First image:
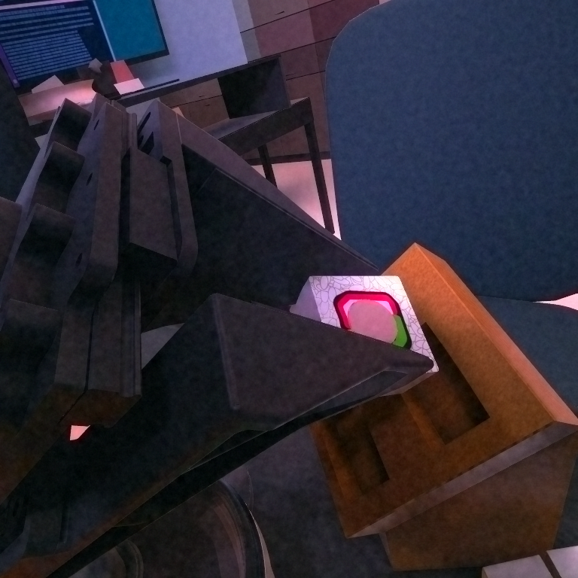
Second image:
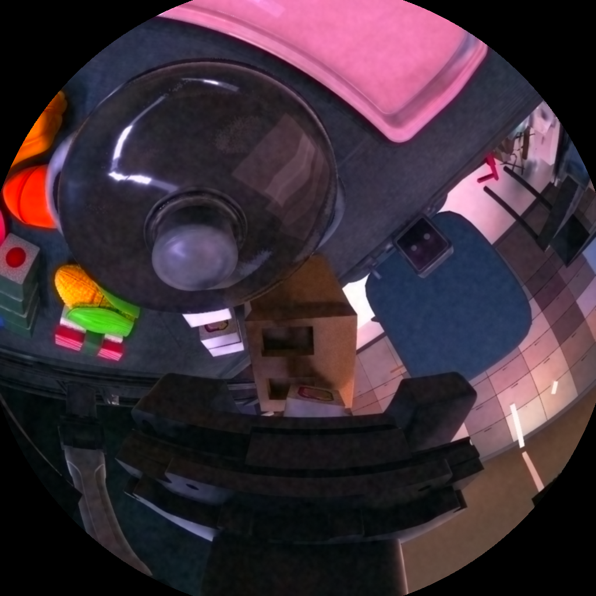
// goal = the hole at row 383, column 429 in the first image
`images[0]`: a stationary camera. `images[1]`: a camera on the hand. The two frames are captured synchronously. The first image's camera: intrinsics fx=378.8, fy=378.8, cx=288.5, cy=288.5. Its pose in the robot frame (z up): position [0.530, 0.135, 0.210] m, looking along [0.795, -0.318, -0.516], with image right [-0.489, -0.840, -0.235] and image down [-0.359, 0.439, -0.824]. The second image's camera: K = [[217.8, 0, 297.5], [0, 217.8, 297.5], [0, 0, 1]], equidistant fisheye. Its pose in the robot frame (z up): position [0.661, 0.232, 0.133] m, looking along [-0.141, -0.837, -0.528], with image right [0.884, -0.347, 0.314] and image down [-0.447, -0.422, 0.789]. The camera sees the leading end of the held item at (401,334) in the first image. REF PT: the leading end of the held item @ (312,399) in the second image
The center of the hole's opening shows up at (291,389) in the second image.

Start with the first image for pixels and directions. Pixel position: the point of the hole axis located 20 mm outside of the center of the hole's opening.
(395,375)
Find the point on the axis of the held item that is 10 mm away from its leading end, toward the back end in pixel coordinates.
(378,335)
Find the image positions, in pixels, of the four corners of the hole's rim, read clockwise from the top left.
(381,358), (426,321), (491,416), (431,453)
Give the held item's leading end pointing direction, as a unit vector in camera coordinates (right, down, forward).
[0.93, -0.01, 0.37]
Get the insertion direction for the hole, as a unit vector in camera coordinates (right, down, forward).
[0.76, 0.27, 0.59]
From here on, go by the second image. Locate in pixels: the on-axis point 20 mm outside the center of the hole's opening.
(289,405)
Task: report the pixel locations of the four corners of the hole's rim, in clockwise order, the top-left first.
(265,377), (314,376), (315,399), (269,400)
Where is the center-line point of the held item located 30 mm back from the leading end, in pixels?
(313,413)
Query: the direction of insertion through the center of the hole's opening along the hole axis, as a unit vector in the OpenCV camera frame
[0.02, -0.26, 0.97]
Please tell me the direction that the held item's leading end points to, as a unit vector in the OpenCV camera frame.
[0.05, 0.14, 0.99]
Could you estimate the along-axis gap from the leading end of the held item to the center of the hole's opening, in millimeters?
9 mm
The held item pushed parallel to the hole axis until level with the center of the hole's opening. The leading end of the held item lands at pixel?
(312,392)
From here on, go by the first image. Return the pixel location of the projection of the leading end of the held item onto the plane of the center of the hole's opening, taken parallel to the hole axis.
(414,338)
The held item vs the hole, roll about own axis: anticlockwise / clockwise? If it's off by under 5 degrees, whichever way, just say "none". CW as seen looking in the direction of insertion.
clockwise
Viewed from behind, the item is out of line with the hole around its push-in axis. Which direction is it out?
Clockwise
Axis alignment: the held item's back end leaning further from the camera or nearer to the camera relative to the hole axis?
further
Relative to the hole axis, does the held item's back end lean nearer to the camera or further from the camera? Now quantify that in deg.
further, 15 degrees
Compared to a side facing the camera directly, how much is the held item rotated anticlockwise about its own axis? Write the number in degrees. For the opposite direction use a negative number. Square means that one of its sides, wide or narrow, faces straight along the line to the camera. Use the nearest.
24
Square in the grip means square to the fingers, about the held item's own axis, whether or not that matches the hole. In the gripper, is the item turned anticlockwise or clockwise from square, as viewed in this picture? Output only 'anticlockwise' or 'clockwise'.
clockwise
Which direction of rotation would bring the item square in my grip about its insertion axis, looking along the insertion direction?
Counterclockwise
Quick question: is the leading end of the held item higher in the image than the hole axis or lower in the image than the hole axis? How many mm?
higher, 14 mm
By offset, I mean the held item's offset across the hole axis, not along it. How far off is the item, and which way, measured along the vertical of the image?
14 mm toward the top
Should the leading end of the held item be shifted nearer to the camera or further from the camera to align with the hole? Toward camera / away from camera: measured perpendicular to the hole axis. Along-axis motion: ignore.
nearer
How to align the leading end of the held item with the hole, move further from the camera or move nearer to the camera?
nearer
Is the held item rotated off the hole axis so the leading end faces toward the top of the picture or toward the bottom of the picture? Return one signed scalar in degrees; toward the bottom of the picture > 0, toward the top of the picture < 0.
-18
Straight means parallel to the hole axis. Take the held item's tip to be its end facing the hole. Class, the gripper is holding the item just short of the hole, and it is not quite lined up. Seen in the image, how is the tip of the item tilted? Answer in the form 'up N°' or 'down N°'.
up 18°
